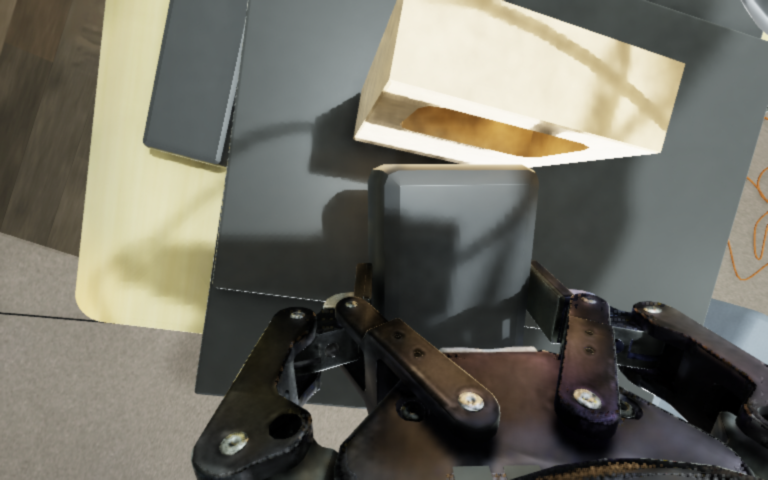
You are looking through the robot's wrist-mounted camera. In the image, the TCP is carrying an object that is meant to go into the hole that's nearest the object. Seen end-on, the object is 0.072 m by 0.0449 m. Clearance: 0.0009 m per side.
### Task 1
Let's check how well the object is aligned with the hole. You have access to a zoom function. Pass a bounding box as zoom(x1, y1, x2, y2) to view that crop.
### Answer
zoom(298, 0, 768, 470)
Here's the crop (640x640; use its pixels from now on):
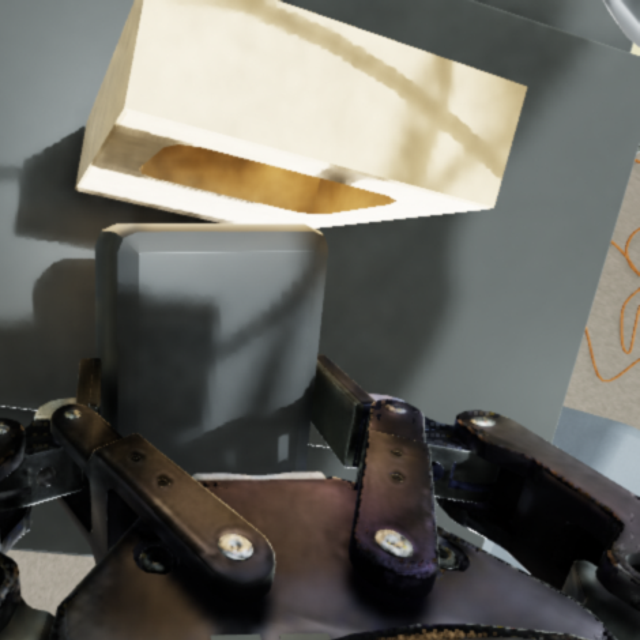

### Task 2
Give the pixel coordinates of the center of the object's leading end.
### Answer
[204, 223]

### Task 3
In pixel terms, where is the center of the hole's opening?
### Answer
[257, 185]

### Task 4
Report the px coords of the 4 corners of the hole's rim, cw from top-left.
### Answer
[133, 173], [172, 139], [410, 201], [313, 216]

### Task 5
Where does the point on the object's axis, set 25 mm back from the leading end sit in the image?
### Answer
[201, 296]

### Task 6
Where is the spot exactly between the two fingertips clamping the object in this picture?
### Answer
[196, 374]

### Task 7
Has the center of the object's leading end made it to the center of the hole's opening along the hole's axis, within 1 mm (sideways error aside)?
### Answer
No

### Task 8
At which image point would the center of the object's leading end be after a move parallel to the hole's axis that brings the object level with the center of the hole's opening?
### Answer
[213, 181]

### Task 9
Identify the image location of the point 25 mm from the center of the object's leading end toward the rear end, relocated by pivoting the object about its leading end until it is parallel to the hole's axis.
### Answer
[189, 295]

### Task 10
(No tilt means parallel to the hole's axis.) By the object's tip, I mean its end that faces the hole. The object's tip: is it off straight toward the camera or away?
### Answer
Toward, by 8.6°.

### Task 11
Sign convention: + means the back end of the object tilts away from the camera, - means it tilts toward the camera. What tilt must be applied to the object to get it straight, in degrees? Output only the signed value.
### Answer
-8.6

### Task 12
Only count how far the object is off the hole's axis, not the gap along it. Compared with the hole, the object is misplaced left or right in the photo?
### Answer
Left

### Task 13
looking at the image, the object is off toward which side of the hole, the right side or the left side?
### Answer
the left side

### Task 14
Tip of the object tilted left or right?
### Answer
Left
